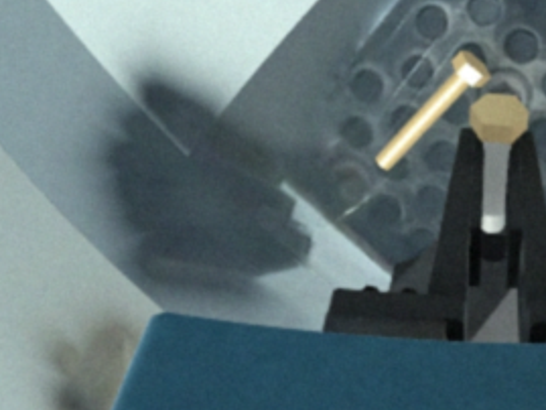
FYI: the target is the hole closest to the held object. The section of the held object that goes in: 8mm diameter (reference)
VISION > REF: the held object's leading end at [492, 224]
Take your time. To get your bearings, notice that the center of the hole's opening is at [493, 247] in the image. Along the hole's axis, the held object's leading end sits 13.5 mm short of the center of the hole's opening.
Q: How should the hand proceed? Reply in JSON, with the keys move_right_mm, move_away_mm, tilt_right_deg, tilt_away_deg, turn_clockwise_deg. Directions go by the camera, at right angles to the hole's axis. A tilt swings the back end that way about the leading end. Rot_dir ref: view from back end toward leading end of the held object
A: {"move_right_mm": 0.7, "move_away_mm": 1.7, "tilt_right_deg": -1, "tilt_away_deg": 0, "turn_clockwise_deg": 0}
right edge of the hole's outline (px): [512, 247]
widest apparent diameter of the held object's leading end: 25 px
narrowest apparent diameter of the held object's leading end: 18 px
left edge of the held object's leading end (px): [479, 223]
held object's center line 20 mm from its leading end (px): [494, 179]
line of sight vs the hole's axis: 40°
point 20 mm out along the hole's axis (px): [494, 206]
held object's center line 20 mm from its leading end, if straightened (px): [493, 179]
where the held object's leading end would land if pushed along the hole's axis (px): [491, 251]
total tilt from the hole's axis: 1°
